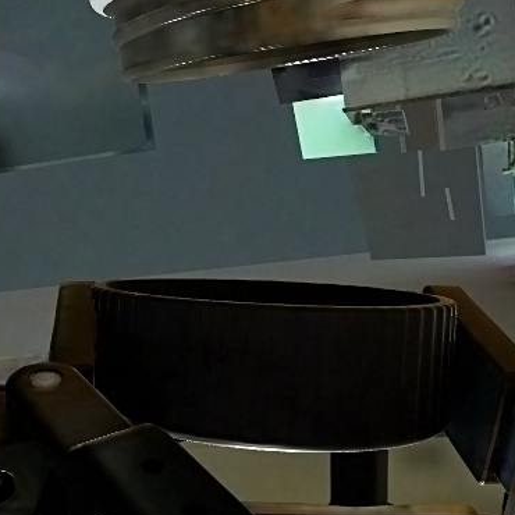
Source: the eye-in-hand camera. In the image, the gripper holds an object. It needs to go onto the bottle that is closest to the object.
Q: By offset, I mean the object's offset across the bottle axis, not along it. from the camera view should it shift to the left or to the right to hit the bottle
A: to the right
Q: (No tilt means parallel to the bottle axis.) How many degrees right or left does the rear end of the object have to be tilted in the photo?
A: 9° right.
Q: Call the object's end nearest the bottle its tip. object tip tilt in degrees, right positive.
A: 9
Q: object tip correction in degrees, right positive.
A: -9
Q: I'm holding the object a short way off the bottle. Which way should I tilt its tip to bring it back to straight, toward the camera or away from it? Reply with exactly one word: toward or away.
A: toward
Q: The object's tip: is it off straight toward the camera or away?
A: Away, by 8°.
